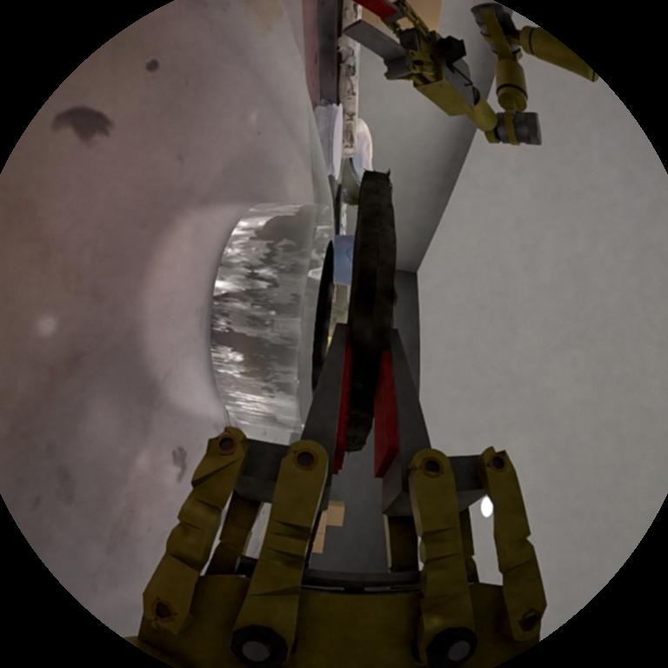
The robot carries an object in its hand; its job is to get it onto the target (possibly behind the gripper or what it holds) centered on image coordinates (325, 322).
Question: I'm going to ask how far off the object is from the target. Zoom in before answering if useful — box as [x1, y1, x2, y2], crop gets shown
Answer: [190, 80, 580, 470]
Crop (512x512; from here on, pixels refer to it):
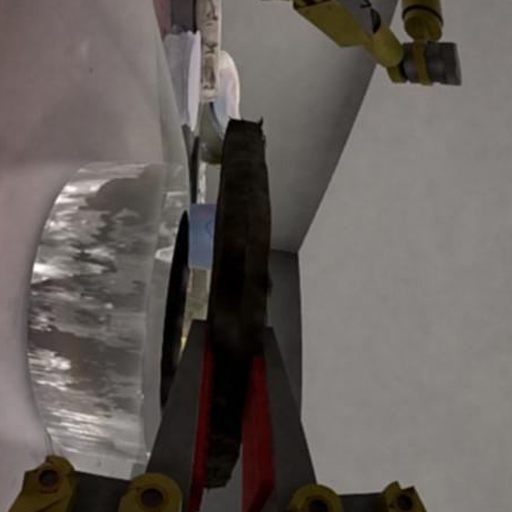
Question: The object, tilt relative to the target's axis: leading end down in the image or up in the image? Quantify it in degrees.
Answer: down, 0.3°
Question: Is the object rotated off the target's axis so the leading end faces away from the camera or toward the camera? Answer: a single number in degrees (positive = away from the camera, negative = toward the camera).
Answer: 0.1
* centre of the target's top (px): (177, 318)
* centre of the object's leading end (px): (206, 308)
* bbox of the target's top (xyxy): [160, 210, 189, 426]
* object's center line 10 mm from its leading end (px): (223, 310)
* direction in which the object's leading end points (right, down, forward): [-0.99, -0.10, 0.04]
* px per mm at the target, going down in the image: 1.6
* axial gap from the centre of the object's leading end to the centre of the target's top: 17.4 mm
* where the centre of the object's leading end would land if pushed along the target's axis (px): (176, 305)
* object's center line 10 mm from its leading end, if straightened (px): (223, 310)
